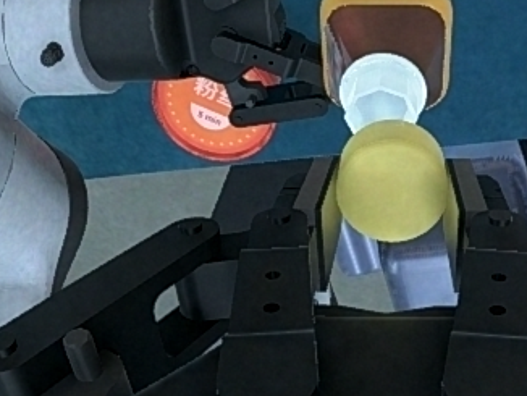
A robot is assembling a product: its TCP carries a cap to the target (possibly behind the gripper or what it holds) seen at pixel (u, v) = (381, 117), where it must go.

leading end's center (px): [392, 169]
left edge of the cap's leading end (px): [339, 166]
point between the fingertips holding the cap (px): [392, 198]
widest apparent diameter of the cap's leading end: 105 px
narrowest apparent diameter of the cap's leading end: 96 px
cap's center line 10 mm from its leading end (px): [392, 183]
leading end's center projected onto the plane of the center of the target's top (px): [394, 106]
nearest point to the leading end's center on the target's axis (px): [376, 181]
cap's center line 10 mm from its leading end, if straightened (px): [391, 190]
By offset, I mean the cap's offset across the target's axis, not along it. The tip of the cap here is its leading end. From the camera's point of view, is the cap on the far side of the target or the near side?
The near side
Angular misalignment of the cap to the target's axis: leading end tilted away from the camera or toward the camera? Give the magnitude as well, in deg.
14° away
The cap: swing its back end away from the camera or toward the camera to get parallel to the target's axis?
away
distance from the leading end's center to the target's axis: 0.67 cm
